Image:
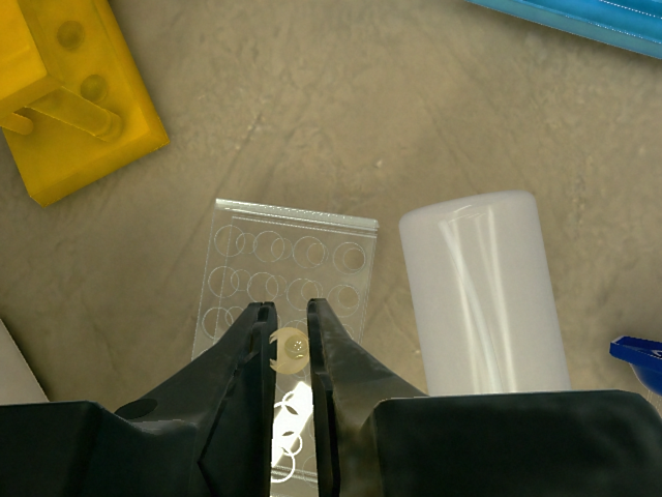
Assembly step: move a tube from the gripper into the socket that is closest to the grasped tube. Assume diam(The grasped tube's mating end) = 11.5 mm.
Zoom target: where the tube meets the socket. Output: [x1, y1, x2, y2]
[240, 300, 350, 410]
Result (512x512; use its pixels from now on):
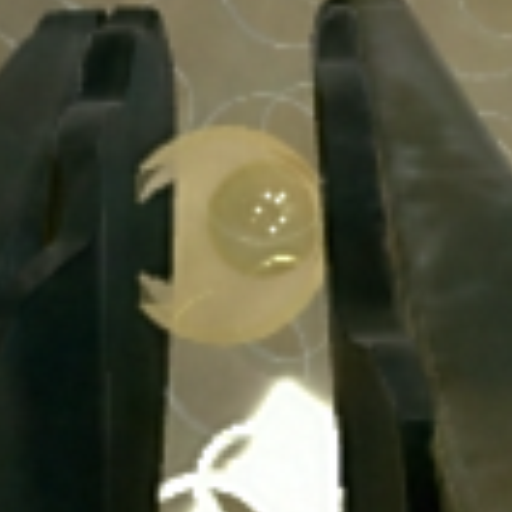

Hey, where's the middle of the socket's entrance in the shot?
[262, 168]

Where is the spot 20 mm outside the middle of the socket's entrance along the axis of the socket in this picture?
[218, 200]

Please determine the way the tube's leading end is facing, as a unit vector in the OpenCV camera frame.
[-0.03, 0.18, 0.98]

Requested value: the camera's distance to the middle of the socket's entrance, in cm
22.8 cm

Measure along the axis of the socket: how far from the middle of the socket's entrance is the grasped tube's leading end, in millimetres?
Hard to tell when looking along the axis: about 0 to 23 mm. A look from the side would help.

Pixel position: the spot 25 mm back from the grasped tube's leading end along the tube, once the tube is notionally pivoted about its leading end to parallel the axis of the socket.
[203, 269]

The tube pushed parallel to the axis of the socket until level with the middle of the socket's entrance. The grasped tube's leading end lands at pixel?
[301, 188]

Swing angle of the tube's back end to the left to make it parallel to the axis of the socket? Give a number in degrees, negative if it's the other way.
9

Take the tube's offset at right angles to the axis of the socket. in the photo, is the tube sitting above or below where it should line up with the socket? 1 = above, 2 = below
2

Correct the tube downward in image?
No

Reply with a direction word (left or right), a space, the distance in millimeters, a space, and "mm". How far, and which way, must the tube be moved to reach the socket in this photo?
left 4 mm

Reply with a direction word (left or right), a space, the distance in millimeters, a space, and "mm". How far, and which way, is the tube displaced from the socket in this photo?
right 4 mm

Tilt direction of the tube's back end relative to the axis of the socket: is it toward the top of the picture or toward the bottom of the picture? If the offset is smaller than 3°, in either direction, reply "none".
up

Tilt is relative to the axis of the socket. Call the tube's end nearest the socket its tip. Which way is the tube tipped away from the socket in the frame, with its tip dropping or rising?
dropping
